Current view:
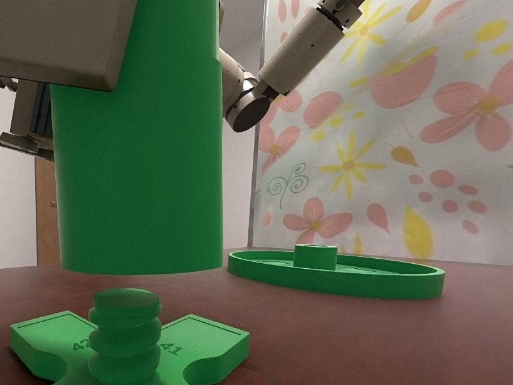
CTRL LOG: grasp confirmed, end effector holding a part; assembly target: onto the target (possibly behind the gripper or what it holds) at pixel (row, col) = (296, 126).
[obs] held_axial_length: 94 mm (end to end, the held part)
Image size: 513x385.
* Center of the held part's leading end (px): [144, 259]
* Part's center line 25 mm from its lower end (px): [141, 160]
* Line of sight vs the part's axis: 82.8°
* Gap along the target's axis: 14 mm
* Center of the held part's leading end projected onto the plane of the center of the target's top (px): [143, 312]

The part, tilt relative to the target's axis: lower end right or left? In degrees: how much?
3.2° right

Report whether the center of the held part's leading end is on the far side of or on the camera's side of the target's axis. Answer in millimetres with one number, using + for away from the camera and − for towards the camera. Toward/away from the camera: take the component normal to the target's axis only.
-14

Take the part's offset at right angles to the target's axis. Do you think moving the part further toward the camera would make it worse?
Yes

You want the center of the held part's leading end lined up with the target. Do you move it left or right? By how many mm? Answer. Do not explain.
5 mm left

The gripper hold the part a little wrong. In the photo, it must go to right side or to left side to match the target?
Left side

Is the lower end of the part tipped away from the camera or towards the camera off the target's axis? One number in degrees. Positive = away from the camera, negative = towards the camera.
-1.0
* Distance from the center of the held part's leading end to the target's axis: 15 mm
